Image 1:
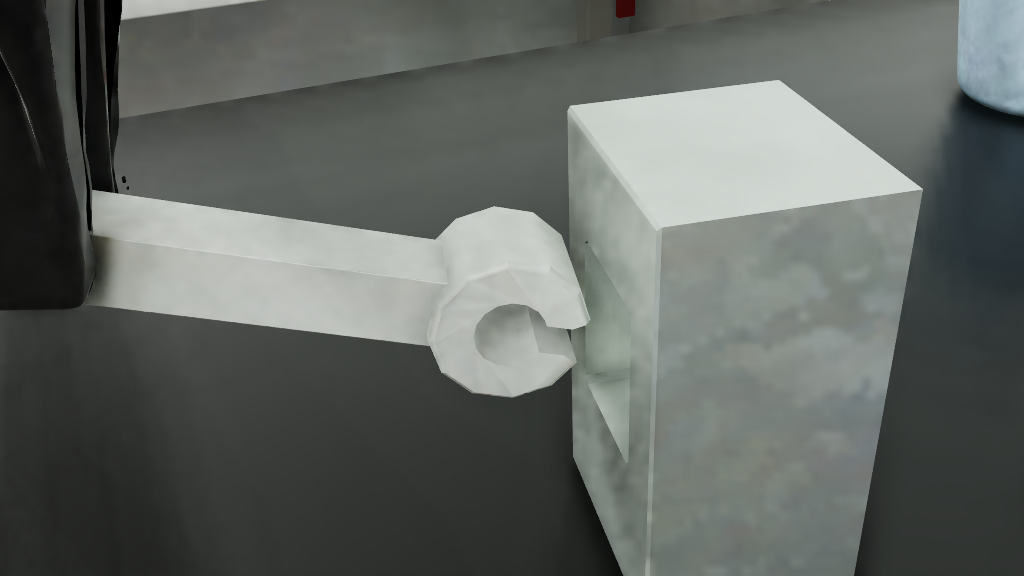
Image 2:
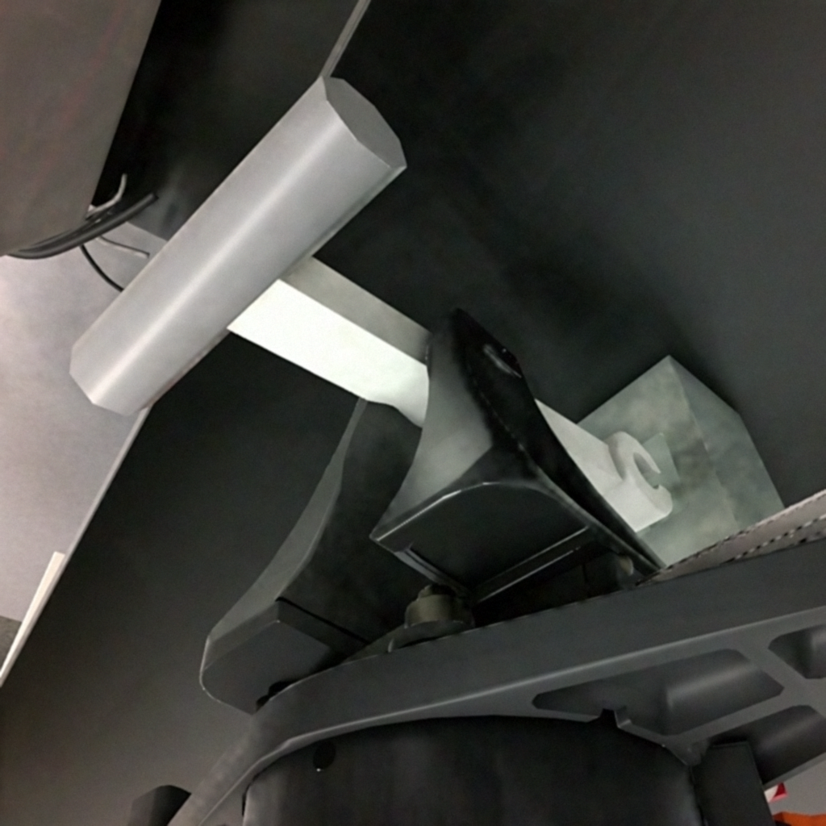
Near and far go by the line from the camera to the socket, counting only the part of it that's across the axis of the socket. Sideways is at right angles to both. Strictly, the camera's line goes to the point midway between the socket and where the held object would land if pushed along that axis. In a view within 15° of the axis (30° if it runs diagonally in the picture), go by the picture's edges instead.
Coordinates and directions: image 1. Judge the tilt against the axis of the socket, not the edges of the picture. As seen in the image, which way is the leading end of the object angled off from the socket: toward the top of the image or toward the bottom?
bottom

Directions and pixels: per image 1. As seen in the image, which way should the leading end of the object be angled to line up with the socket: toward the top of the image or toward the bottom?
top

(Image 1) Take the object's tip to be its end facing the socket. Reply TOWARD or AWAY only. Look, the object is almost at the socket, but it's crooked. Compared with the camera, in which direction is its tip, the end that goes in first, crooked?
AWAY

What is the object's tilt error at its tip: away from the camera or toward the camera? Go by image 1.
The tip is off by 5° away from the camera.

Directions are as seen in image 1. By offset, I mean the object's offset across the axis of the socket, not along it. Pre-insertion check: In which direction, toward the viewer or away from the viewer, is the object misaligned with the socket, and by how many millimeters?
Toward the viewer, 4.0 mm

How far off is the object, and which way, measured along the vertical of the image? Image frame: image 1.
7.5 mm toward the top

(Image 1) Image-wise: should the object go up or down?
Down
